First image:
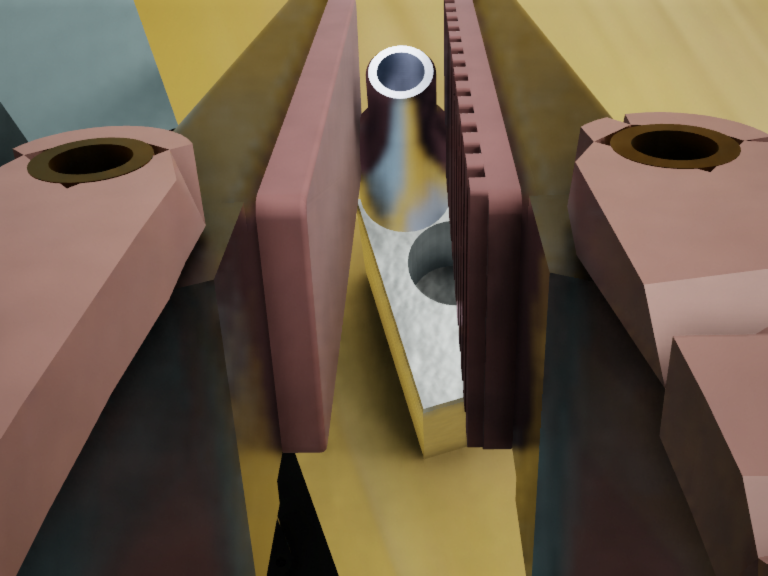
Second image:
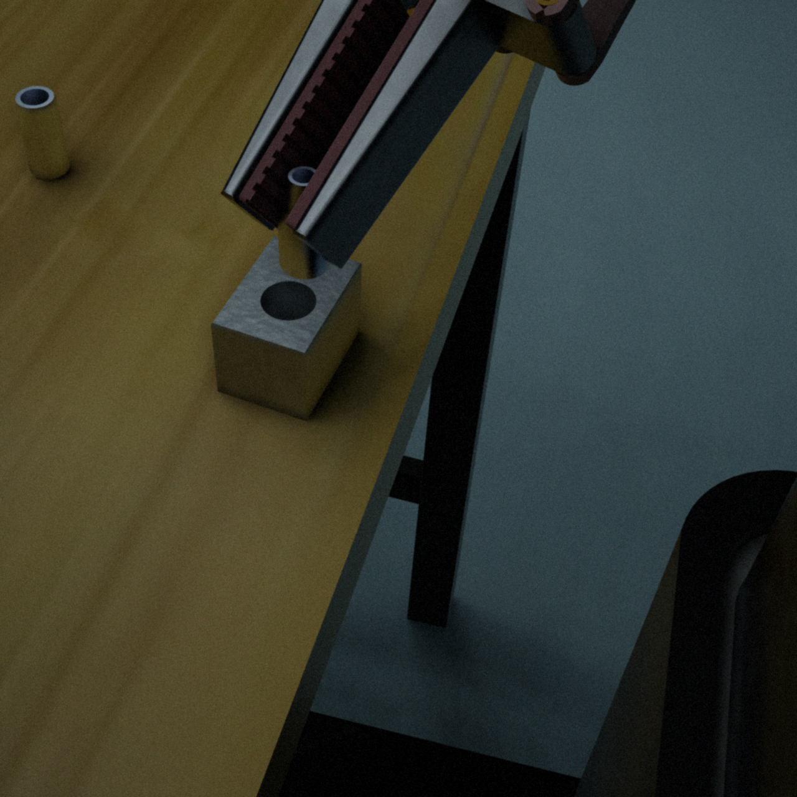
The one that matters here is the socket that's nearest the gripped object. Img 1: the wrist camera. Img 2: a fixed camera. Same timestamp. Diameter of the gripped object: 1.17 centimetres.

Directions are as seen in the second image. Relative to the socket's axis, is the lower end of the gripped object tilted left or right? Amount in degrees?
0 deg

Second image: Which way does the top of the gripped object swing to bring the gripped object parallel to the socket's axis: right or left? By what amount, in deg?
0 deg

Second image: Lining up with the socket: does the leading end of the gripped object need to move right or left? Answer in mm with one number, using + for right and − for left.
-4

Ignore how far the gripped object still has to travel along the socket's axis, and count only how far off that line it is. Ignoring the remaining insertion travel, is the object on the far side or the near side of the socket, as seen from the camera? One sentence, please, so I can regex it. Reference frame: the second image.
It is on the near side.

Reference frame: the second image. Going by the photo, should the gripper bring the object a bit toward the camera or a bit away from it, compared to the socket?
A bit away from the camera, 5 mm.
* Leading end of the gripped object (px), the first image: [405, 193]
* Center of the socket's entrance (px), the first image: [455, 262]
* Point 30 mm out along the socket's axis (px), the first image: [460, 145]
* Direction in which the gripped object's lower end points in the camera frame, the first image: [0.04, 0.41, 0.91]
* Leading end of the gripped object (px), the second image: [304, 262]
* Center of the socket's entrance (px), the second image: [288, 300]
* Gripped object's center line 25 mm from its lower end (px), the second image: [303, 176]
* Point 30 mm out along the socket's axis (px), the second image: [285, 205]
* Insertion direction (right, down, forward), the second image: [-0.05, 0.65, 0.76]
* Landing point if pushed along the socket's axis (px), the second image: [305, 315]
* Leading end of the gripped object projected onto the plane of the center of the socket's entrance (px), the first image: [408, 254]

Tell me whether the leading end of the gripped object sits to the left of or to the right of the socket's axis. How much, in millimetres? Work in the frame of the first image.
Left, 7 mm

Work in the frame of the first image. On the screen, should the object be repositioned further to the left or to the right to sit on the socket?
It should be repositioned further to the right.
